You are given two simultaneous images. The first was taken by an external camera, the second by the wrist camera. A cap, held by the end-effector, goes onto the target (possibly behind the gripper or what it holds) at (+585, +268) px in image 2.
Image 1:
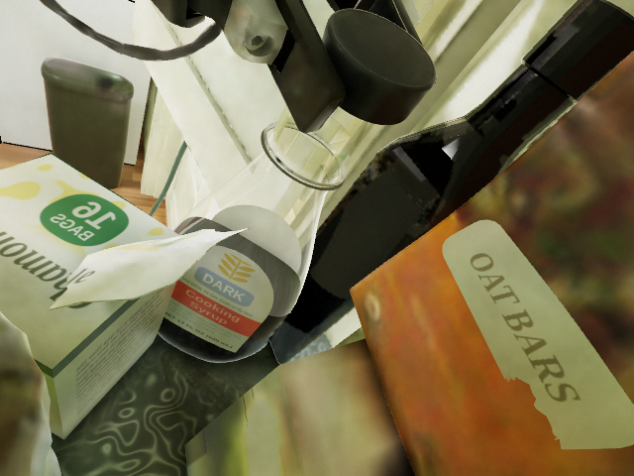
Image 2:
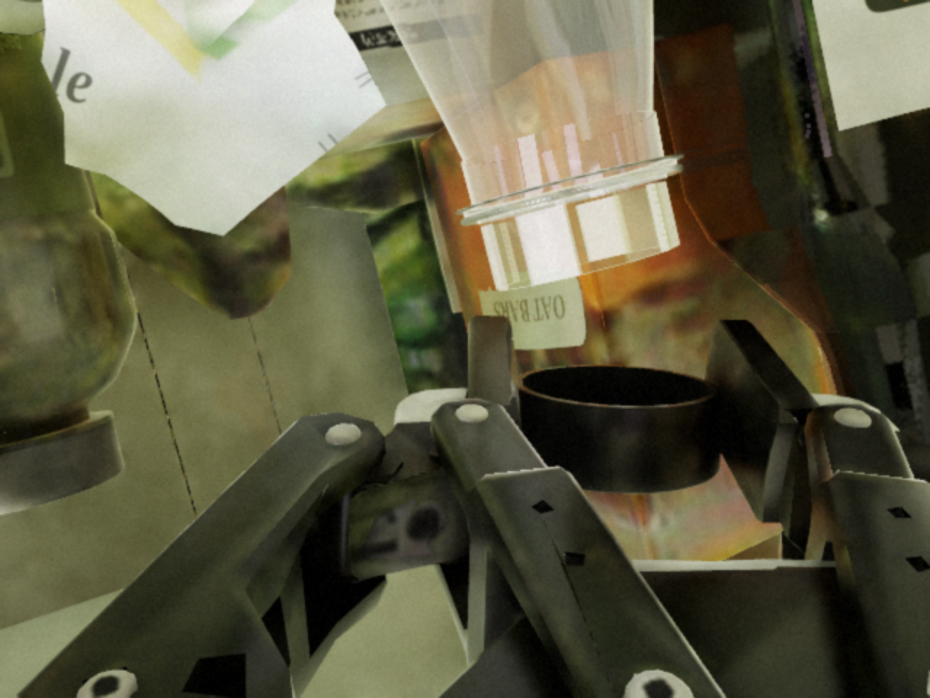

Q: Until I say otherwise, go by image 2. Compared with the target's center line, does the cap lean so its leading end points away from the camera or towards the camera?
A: towards
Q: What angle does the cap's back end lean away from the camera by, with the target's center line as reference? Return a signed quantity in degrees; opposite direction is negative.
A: 2
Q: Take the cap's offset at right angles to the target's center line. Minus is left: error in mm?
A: 0.6 mm
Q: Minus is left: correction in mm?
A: -0.6 mm
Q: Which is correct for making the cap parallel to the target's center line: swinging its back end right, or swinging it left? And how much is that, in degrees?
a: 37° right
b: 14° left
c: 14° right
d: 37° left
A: c
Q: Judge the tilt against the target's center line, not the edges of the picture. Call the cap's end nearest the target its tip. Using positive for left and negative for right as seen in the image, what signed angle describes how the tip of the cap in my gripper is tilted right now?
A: -14°
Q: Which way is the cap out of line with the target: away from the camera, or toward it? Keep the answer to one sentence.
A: It is out of line away from the camera.
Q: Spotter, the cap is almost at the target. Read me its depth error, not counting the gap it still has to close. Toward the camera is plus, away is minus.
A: -5.1 mm
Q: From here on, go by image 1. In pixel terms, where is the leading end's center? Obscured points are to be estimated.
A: (363, 87)
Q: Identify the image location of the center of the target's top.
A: (322, 127)
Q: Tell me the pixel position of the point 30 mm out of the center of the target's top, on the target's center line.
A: (365, 57)
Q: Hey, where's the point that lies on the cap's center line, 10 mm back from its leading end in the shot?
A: (377, 61)
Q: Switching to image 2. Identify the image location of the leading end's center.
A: (614, 382)
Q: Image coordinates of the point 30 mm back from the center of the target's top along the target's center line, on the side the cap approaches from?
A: (621, 428)
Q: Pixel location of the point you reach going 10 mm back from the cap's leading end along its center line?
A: (613, 433)
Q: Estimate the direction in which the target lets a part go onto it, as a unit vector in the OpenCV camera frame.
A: [-0.24, -0.97, -0.11]
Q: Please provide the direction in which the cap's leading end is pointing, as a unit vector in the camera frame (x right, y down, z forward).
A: [0.00, -0.98, -0.18]
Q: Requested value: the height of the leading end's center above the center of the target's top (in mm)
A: 22.3 mm
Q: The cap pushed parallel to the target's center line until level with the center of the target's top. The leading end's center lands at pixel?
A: (588, 266)
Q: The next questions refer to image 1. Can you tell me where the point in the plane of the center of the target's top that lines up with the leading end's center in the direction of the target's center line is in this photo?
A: (331, 136)
